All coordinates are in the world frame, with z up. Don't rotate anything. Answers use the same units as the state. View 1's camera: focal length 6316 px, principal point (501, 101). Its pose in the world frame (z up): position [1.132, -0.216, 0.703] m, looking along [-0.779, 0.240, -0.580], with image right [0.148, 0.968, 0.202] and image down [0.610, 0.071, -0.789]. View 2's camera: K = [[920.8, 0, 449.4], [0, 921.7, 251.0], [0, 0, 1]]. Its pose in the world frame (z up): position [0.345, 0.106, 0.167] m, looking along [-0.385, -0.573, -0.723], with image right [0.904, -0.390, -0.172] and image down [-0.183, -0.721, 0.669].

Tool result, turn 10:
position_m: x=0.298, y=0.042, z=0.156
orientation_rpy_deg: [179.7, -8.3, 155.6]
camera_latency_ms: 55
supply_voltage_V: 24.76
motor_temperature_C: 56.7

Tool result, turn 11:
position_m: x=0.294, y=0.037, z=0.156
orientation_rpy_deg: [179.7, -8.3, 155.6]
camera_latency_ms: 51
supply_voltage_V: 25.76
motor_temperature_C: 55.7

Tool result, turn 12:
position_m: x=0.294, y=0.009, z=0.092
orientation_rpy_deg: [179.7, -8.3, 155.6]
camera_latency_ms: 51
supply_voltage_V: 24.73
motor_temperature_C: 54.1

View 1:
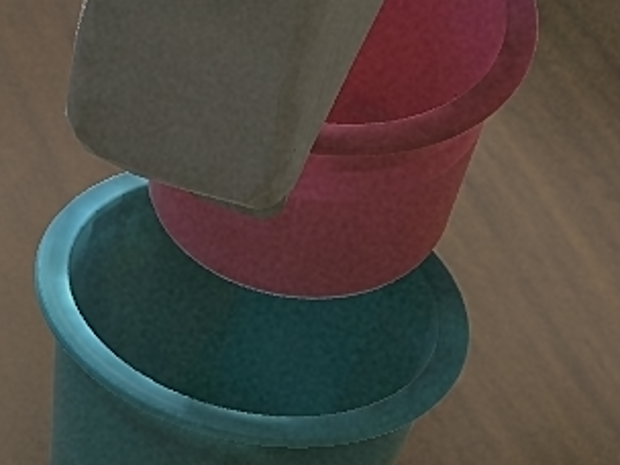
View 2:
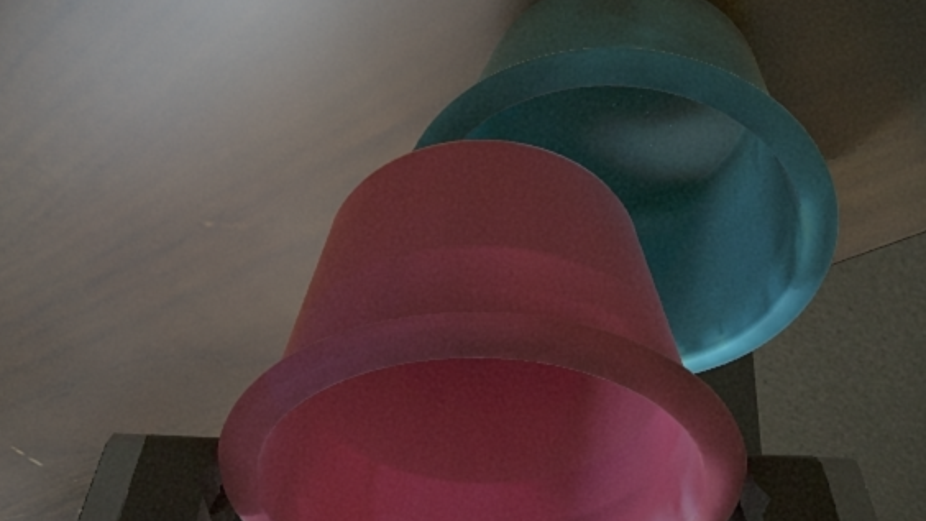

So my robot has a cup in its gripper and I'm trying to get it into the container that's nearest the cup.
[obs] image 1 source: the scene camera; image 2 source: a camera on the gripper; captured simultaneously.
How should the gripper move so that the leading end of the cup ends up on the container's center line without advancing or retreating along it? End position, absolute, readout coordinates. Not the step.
x=0.313, y=0.000, z=0.092
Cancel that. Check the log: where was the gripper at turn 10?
x=0.298, y=0.042, z=0.156
